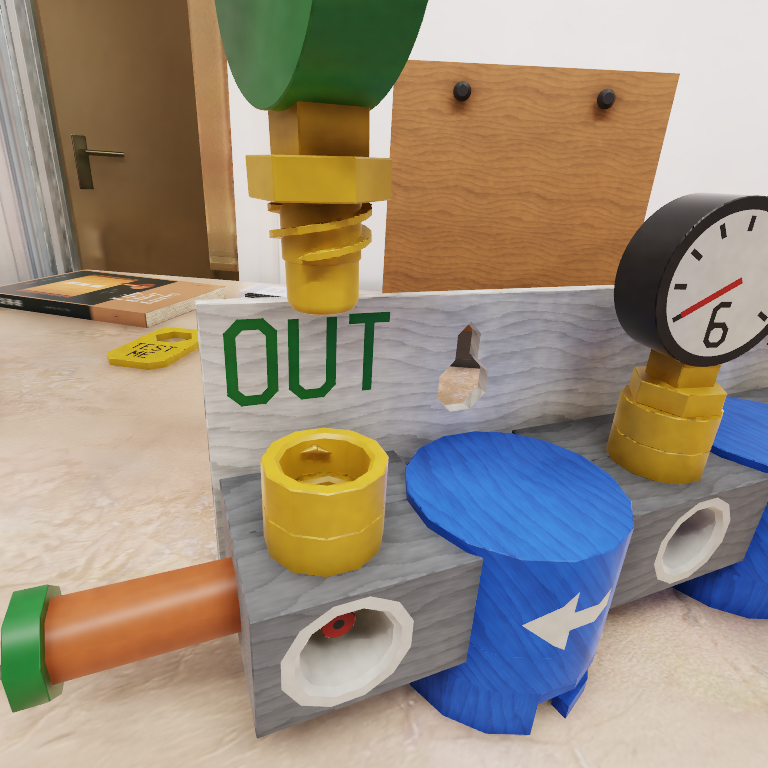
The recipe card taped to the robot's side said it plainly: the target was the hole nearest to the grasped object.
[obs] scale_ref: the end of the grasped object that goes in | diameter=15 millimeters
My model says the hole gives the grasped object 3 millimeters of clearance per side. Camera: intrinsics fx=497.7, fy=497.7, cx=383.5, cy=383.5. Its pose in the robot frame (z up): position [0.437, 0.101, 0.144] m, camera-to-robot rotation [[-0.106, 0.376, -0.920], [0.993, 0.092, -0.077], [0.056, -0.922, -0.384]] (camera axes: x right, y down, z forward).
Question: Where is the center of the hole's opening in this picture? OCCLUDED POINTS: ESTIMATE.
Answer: [325, 457]
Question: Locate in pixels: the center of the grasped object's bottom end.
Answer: [323, 306]
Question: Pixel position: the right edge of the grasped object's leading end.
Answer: [357, 306]
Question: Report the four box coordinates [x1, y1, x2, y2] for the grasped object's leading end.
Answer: [288, 298, 357, 316]
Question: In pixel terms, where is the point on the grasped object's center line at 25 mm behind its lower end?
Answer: [319, 179]
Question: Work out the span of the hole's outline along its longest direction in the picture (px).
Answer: 94
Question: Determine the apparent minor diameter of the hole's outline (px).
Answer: 49
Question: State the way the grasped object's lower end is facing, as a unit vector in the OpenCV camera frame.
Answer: [-0.02, 0.91, 0.41]
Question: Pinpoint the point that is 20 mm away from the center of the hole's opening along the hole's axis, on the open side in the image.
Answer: [326, 378]
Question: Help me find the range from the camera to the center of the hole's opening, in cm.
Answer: 11.9 cm
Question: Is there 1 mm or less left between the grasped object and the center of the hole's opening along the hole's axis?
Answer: no
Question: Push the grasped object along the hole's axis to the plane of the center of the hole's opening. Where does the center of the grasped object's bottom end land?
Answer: [322, 452]
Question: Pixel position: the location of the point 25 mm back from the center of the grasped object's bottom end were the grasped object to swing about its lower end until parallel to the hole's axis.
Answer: [324, 179]
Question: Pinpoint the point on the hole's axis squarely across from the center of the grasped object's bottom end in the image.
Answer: [327, 309]
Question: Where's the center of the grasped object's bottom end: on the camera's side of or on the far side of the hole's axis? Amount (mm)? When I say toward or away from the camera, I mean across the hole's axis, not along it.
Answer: 2 mm to the far side
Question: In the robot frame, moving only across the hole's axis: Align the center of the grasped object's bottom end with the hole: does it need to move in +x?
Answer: yes
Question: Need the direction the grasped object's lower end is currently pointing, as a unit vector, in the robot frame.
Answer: [-0.03, 0.03, -1.00]
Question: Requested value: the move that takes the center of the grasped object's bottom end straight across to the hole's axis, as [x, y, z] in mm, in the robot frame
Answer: [1.9, 1.3, 0.0]
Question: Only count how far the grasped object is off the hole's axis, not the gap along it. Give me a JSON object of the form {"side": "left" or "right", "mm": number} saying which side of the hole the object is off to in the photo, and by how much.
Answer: {"side": "left", "mm": 1}
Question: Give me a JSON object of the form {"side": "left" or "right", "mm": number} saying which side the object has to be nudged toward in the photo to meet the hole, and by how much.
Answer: {"side": "right", "mm": 1}
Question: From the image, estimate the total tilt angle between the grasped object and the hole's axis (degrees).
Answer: 2
